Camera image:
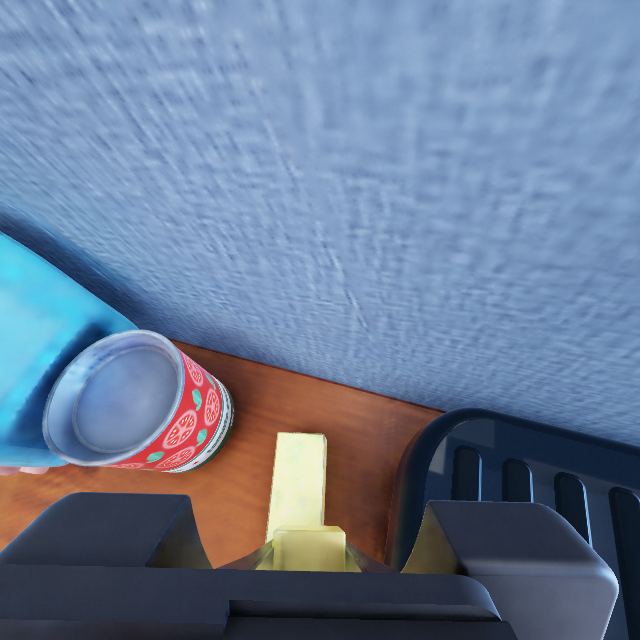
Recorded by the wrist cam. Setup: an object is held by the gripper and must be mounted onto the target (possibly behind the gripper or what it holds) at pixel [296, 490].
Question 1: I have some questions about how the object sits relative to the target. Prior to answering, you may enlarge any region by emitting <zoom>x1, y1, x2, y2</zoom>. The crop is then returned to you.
<zoom>180, 280, 540, 640</zoom>
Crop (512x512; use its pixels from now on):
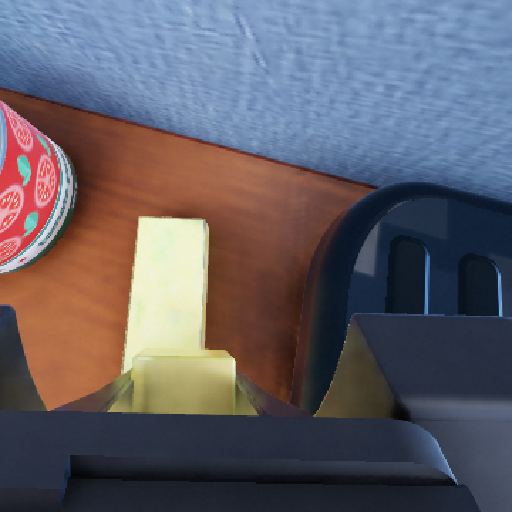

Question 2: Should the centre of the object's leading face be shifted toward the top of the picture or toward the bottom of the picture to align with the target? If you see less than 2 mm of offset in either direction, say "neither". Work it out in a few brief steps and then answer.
Leading end at (183,406), target at (165,299)
Gap along the axis ≈ 17.0 mm
Pushed straight on, it lands at (188,394)
Its miss has a component of 95.1 px toward the bottom of the picture
Scale that way ≈ 3.22 px/mm
Offset = 95.1 / 3.22 = 29.5 mm
Final answer: up

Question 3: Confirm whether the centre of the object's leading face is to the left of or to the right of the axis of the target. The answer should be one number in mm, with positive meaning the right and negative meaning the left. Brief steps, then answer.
Leading end at (183,406), target at (165,299)
Gap along the axis ≈ 17.0 mm
Pushed straight on, it lands at (188,394)
Its miss has a component of 24.9 px to the right
Scale that way ≈ 2.66 px/mm
Offset = 24.9 / 2.66 = 9.4 mm
Final answer: 9.4

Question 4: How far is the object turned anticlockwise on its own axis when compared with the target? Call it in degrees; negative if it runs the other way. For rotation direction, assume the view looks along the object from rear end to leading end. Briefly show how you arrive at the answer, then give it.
Across its leading end, its midline runs from (138,406) to (228,406)
Matched to the target, that would run from (139,404) to (228,409)
So it's rolled about 3° anticlockwise
Final answer: 3

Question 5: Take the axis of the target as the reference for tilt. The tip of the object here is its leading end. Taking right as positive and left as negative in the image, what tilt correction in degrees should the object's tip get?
5°

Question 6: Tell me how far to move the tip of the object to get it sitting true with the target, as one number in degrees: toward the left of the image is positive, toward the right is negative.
-5°

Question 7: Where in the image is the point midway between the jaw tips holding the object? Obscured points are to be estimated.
(180,381)

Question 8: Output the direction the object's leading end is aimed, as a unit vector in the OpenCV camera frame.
[-0.02, 0.52, 0.85]

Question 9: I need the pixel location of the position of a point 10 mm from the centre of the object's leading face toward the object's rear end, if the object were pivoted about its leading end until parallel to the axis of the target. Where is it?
(180,415)

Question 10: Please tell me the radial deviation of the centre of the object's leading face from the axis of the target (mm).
30.9
